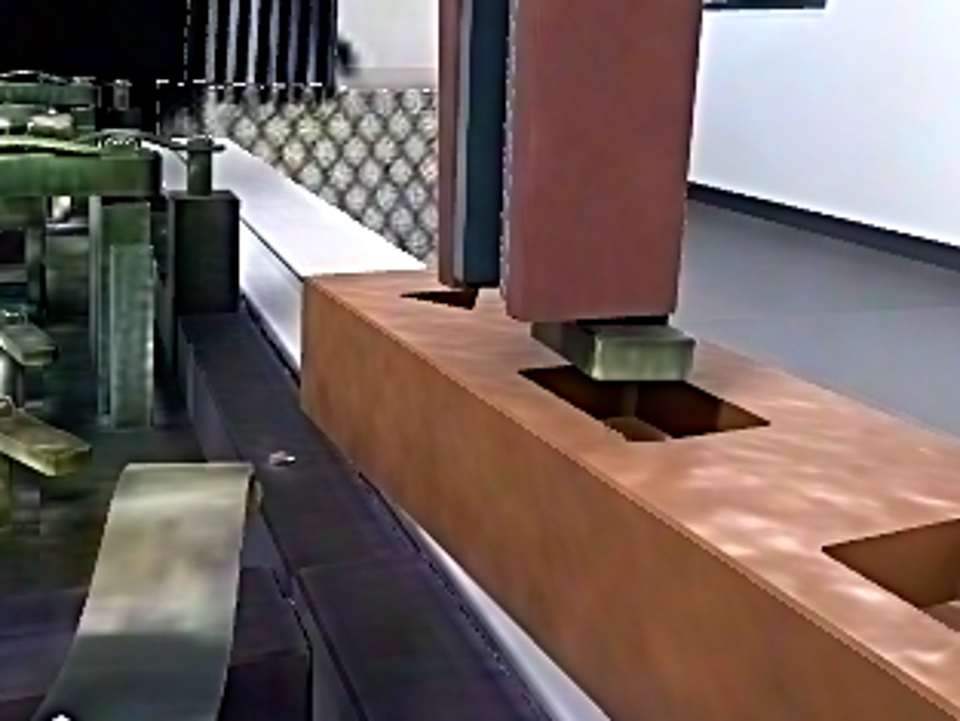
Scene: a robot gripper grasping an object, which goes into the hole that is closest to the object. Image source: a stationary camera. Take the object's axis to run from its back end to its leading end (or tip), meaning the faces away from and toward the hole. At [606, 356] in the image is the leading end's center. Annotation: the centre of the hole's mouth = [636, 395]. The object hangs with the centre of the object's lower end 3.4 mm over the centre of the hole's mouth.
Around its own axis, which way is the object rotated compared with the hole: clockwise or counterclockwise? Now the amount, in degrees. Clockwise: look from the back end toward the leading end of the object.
Clockwise, 9.3°
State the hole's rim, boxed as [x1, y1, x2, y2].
[513, 358, 776, 444]
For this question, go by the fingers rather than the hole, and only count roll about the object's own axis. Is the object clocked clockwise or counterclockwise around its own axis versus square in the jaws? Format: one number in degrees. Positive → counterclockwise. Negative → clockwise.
-6.2
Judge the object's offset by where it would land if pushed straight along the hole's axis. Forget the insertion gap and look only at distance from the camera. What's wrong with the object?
Too far from the camera.
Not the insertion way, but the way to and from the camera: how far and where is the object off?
5 mm too far from the camera
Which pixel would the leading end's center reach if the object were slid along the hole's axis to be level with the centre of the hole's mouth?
[605, 382]
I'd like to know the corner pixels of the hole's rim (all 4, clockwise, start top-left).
[513, 370], [635, 358], [776, 424], [638, 444]
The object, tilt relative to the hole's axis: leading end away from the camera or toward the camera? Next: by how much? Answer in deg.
Toward, 3.0°
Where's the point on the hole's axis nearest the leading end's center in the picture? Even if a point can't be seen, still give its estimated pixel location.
[638, 369]
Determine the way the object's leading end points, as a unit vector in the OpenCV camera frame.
[-0.08, 0.99, 0.06]
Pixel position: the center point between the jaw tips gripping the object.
[551, 272]
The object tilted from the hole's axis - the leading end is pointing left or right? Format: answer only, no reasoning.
Left
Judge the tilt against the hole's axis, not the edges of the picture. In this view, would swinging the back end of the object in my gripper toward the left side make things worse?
No
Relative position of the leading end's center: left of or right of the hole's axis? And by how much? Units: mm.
Left, 4 mm
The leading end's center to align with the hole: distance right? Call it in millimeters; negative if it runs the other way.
4
